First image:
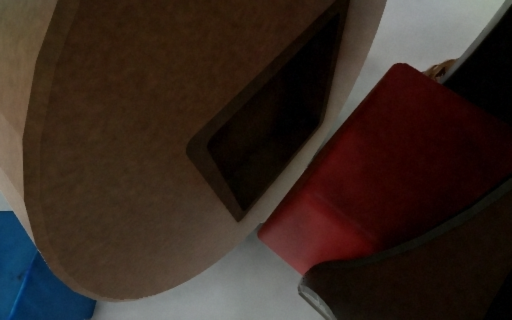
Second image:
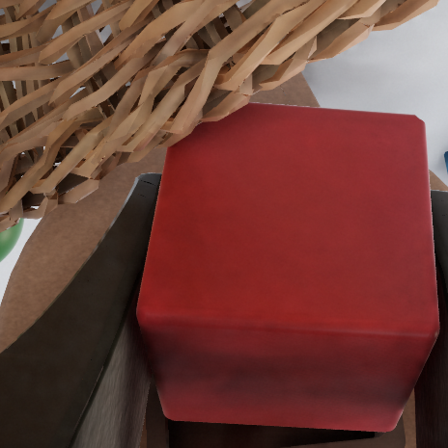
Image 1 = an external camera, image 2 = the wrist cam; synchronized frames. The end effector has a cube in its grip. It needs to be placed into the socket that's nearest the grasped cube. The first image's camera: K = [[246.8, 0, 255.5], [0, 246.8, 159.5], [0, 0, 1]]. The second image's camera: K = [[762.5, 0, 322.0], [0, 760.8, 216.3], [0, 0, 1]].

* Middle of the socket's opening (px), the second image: (270, 338)
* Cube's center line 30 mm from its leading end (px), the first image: (401, 223)
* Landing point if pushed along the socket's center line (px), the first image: (278, 135)
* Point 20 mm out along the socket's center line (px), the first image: (336, 162)
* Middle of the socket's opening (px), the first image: (283, 130)
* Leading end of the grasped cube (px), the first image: (316, 158)

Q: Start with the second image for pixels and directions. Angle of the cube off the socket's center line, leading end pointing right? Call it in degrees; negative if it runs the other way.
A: 2

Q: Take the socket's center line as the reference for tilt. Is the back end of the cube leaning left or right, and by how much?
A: Left, 2°
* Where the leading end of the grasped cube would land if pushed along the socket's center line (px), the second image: (281, 339)

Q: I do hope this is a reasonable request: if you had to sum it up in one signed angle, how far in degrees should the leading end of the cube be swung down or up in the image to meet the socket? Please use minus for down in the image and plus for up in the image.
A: +13°

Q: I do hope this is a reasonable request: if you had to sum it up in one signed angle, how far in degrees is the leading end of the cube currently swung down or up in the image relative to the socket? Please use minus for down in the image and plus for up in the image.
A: -13°

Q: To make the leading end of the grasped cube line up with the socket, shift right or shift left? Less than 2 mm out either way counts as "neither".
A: Left

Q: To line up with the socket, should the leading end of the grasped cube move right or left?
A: Left
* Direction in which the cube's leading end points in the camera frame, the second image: [-0.08, 0.57, 0.81]
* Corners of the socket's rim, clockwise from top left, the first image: (204, 143), (341, 8), (319, 124), (243, 212)
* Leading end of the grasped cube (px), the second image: (286, 325)
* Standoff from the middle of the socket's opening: 14.8 mm
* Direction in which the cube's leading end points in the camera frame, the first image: [-0.77, -0.61, 0.15]

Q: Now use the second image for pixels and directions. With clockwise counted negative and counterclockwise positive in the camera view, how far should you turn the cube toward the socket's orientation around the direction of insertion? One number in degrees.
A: +9°

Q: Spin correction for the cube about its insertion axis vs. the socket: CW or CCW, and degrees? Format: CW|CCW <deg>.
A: CCW 9
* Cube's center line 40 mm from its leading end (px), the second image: (295, 228)

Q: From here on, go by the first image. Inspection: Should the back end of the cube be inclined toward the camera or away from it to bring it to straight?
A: The back end should be inclined 12° toward the camera.

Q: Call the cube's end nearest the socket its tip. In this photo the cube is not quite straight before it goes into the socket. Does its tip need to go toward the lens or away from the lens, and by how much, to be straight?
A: Away from the lens, 12°
